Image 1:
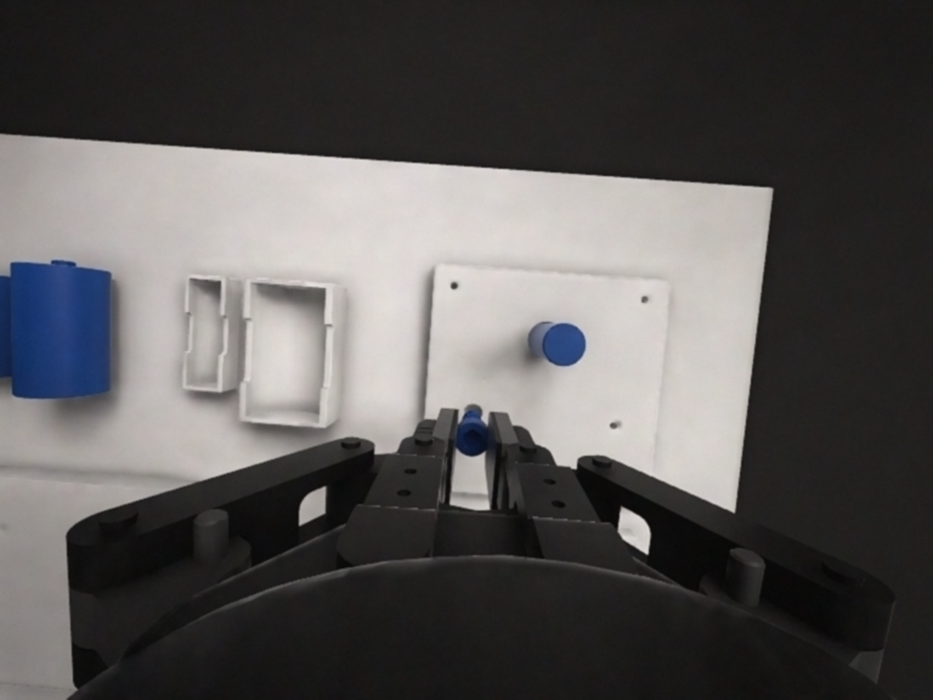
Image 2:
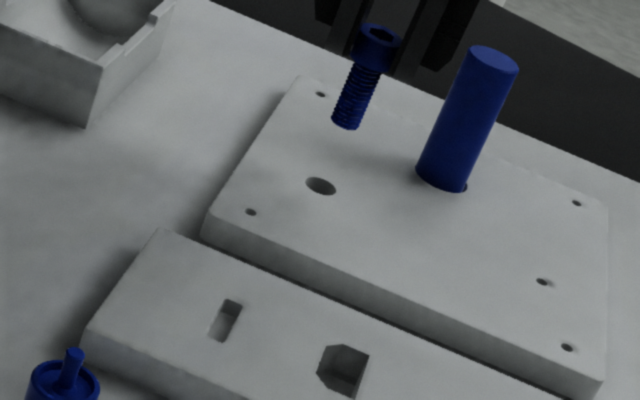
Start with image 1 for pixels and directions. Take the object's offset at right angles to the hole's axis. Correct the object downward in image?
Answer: Yes
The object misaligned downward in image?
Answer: No
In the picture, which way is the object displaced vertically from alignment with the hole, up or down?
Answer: Up
